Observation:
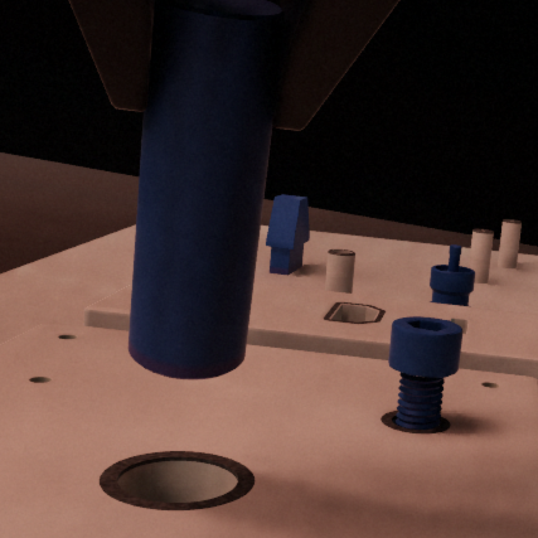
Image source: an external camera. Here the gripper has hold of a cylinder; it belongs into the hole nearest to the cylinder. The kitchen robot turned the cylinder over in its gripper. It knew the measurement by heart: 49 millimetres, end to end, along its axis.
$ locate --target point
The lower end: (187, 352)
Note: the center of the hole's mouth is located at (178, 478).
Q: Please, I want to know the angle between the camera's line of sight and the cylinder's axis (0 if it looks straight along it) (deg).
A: 61

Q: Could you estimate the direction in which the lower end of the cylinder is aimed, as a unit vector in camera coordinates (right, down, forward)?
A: [-0.19, 0.90, 0.40]

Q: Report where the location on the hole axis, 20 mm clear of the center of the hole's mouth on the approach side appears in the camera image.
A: (185, 347)

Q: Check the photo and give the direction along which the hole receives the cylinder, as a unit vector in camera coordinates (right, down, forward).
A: [-0.10, 0.98, 0.19]

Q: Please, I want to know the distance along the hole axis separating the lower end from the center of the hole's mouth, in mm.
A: 20

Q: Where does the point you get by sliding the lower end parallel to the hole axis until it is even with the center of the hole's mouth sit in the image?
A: (180, 484)

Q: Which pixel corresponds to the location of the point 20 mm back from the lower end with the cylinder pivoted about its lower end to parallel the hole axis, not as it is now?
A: (194, 211)

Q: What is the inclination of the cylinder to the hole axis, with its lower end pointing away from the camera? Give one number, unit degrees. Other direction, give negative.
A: 13

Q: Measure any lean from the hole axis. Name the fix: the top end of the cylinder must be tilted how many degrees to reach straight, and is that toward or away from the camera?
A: 13 degrees away from the camera

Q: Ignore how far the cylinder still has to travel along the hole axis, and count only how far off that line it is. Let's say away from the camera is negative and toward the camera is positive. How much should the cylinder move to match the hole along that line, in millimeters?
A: -2 mm

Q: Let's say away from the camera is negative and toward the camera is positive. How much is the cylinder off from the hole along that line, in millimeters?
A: +2 mm

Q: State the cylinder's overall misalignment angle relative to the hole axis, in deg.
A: 14
